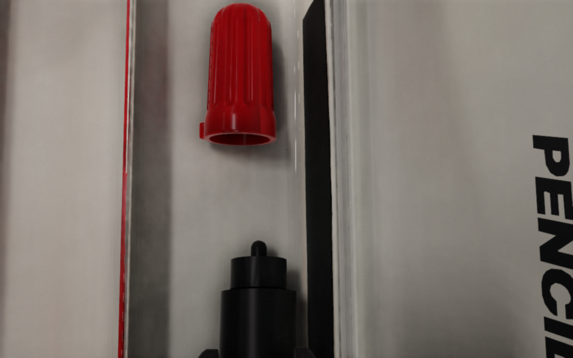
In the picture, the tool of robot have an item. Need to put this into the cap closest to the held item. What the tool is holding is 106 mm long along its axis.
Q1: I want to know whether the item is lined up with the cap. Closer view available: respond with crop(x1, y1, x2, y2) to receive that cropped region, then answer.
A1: crop(110, 58, 410, 358)
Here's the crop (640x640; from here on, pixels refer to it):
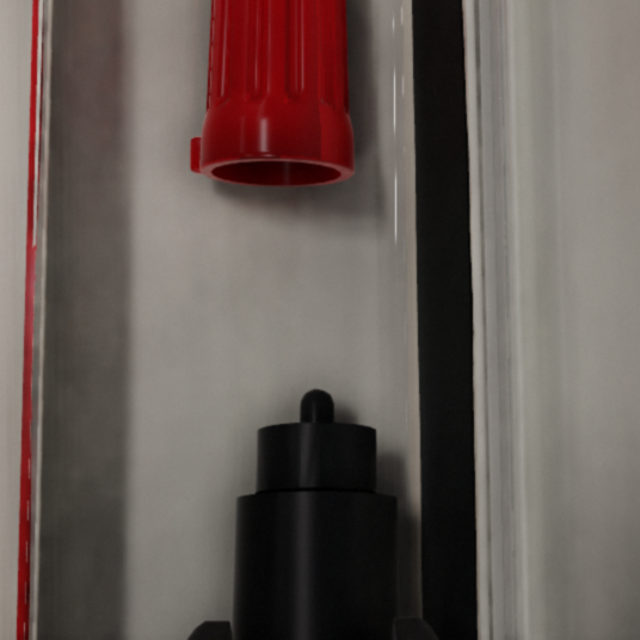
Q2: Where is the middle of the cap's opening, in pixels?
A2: (276, 173)
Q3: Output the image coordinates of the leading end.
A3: (317, 388)
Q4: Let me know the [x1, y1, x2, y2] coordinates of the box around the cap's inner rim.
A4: [210, 161, 340, 185]
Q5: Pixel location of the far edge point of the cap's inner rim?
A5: (277, 185)
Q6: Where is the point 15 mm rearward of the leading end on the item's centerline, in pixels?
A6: (316, 521)
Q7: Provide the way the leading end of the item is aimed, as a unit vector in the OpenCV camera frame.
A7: [-0.01, -0.95, 0.31]
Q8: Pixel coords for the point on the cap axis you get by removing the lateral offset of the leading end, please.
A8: (274, 389)
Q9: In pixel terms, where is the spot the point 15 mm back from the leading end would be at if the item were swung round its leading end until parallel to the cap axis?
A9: (316, 520)
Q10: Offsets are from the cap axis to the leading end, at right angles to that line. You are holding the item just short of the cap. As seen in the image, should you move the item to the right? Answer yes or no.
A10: No
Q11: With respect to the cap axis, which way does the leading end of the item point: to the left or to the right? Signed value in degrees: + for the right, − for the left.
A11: 0.5
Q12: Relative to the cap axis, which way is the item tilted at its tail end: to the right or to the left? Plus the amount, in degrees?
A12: 0.5 deg left
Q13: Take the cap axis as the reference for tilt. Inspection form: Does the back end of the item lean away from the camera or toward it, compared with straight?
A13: The back end leans 11.8° toward the camera.
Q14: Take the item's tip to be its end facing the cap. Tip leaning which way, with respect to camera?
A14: Away from the camera.
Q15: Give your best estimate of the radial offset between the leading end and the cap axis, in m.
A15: 0.0053
